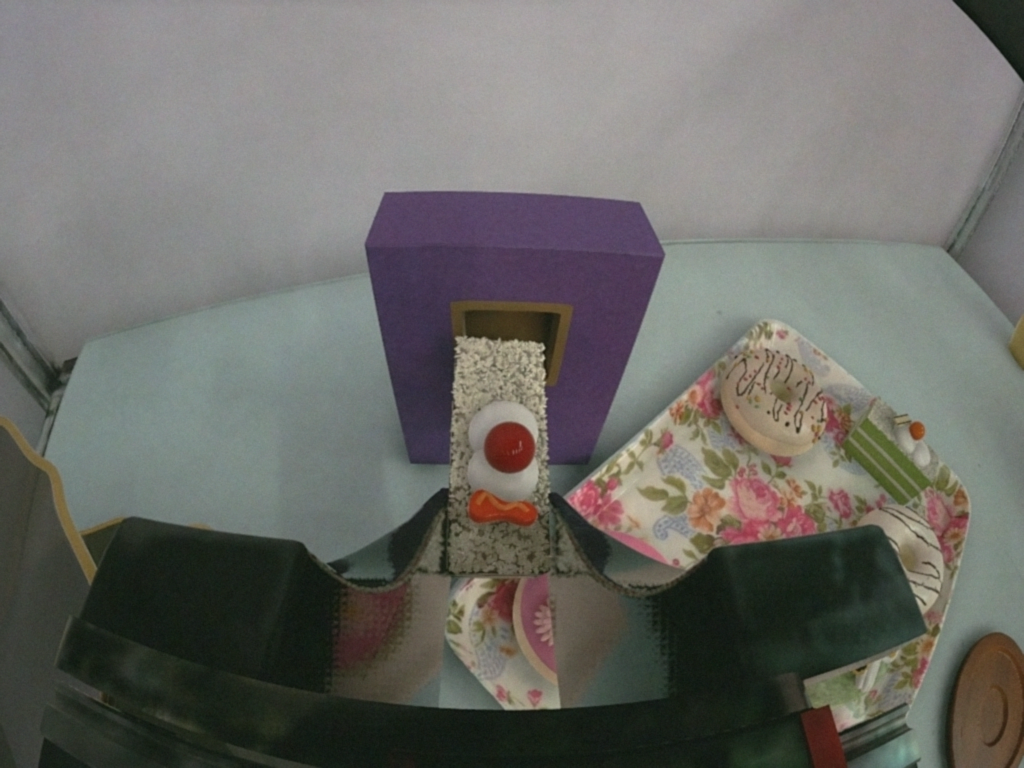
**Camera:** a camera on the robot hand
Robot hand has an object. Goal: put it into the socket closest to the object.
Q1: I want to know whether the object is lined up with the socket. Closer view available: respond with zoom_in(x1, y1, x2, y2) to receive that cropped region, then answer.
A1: zoom_in(280, 290, 660, 670)
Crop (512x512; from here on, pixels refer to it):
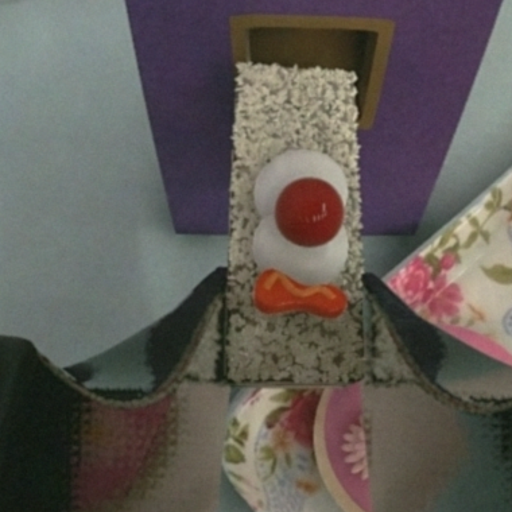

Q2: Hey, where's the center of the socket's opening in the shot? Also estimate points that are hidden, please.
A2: x=308, y=77

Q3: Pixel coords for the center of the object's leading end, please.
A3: x=289, y=94

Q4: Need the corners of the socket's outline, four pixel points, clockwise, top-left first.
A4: x=245, y=26, x=379, y=29, x=362, y=120, x=247, y=118

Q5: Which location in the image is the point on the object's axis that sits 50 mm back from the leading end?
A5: x=289, y=288

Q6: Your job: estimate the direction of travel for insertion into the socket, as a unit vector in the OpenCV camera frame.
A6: [-0.03, -0.78, 0.63]

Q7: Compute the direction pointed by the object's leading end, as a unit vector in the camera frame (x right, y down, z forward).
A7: [-0.01, -0.89, 0.45]

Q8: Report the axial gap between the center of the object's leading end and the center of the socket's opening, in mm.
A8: 6.0 mm

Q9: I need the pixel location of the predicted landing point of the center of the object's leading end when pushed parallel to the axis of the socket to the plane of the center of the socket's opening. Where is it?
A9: x=289, y=77

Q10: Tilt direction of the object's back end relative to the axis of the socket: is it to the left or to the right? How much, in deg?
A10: Left, 1°

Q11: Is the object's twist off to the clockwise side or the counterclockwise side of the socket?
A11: clockwise

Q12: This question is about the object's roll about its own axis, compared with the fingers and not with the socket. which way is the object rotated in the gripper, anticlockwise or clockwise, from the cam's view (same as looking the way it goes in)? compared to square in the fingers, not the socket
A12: clockwise

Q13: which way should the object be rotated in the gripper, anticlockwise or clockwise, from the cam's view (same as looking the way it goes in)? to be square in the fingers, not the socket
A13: anticlockwise

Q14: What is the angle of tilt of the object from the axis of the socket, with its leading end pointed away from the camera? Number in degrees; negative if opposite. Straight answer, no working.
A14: -12

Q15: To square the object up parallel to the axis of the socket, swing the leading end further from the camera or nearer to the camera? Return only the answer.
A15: Further
